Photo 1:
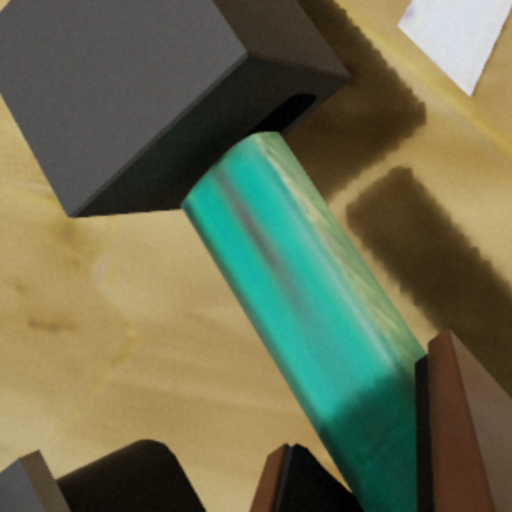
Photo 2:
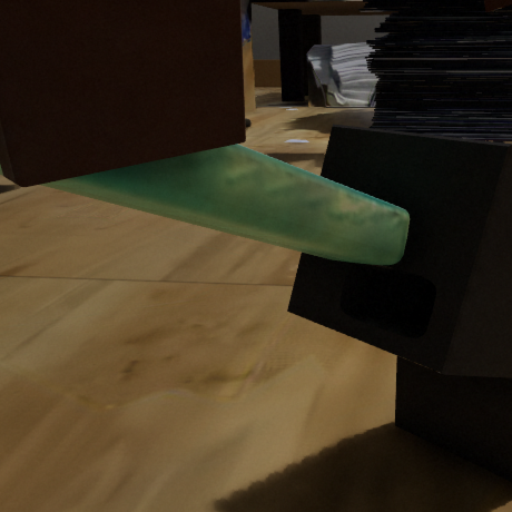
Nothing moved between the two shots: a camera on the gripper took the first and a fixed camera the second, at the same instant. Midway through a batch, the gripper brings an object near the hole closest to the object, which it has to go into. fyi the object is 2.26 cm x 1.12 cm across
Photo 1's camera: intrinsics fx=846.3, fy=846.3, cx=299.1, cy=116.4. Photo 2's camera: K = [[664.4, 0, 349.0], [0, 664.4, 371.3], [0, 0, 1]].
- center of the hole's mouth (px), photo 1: (266, 131)
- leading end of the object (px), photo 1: (225, 162)
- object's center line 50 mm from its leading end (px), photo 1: (377, 403)
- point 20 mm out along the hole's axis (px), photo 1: (322, 215)
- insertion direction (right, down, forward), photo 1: [-0.54, -0.78, 0.32]
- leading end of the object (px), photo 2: (366, 235)
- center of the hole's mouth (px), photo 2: (385, 297)
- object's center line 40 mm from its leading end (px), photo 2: (193, 180)
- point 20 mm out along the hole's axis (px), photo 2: (311, 284)
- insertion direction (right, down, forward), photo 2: [0.67, 0.03, 0.74]
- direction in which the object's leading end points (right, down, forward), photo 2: [0.66, 0.05, 0.75]
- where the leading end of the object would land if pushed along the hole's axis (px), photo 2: (376, 238)
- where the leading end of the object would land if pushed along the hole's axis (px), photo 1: (216, 149)

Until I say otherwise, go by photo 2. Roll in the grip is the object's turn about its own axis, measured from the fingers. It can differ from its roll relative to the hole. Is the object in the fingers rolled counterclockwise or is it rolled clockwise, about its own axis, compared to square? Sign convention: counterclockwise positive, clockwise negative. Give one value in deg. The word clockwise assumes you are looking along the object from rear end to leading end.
11.4

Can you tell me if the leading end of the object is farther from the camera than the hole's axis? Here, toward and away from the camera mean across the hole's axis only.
yes

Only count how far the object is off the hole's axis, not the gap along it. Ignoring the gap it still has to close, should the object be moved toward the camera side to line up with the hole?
Yes

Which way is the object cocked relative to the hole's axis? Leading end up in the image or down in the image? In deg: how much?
down, 1.2°

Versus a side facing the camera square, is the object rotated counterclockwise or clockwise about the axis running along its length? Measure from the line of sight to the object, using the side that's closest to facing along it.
counterclockwise

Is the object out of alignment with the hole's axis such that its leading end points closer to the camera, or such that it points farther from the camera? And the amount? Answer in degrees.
farther, 0.6°

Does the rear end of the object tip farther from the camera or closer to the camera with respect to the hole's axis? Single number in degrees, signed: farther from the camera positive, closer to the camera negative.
-0.6

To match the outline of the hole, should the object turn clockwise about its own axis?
yes

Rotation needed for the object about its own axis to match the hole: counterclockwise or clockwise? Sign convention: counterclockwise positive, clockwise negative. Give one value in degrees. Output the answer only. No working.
-6.9
